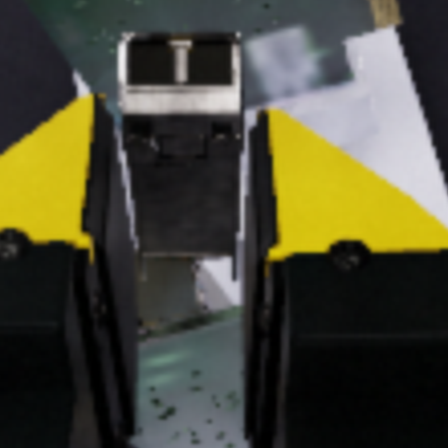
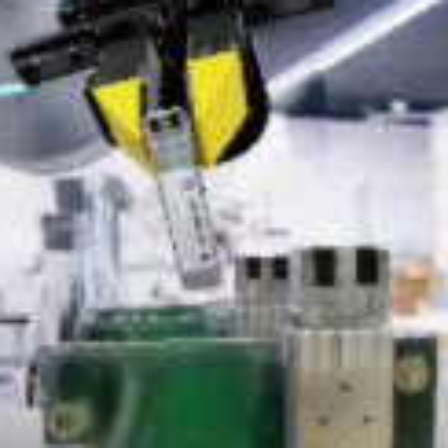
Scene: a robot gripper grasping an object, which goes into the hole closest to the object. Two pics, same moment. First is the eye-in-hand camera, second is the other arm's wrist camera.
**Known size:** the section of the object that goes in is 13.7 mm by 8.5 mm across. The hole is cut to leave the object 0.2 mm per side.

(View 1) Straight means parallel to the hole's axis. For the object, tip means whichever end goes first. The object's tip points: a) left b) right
a
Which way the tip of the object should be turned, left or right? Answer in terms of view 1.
It should be turned to the right.
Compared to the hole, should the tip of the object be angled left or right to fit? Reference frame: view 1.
Right.
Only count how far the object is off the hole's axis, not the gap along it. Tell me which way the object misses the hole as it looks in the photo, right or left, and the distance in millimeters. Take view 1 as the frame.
Right, 7.3 millimeters
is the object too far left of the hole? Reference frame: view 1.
no
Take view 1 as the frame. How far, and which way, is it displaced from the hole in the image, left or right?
7.3 mm right
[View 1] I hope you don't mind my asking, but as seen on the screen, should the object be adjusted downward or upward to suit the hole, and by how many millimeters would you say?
Downward, 3.3 mm
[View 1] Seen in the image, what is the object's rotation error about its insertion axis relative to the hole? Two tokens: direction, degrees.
clockwise 12
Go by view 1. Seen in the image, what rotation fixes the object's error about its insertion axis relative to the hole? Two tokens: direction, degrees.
anticlockwise 12
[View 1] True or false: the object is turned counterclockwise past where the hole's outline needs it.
False
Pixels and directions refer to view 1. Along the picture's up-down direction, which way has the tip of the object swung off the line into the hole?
Downward
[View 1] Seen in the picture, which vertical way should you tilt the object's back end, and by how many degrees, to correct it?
Down, 5°
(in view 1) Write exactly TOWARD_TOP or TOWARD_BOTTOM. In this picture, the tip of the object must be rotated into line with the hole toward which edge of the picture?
TOWARD_TOP
